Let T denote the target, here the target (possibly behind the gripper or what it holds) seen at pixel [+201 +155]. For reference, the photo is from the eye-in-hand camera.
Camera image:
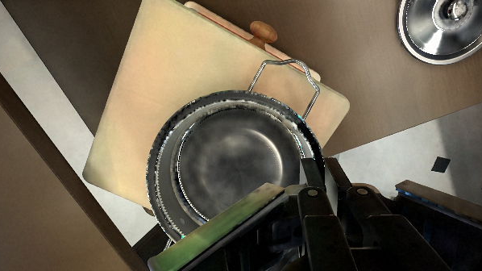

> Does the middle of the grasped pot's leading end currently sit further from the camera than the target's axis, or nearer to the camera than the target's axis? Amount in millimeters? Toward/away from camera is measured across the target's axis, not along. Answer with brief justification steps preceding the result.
Leading end at (239, 170), target at (201, 155)
Gap along the axis ≈ 25.1 mm
Pushed straight on, it lands at (242, 153)
Its miss has a component of 13.4 px nearer to the camera
Scale that way ≈ 1.22 px/mm
Offset = 13.4 / 1.22 = 11.0 mm
Answer: Nearer, 11.0 mm
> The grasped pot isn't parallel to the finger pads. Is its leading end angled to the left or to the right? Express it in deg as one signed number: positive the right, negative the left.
0
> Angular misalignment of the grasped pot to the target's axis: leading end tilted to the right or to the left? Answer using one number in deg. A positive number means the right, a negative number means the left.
5
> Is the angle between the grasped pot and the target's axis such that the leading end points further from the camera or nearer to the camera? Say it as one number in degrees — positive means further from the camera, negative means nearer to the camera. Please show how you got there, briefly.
Leading end at (239, 170)
30 mm back along its center line: (235, 182)
If it were straight, that would be at (235, 196)
The difference has a component of 12.5 px nearer to the camera
At about 1.55 px/mm, that's 12.5 / 1.55 = 8.1 mm
Its rear end leans asin(8.1 / 30) = 16° that way, so its leading end points further from the camera
Answer: 16
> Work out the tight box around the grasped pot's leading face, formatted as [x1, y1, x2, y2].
[175, 104, 305, 232]
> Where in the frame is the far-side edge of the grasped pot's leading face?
(220, 228)
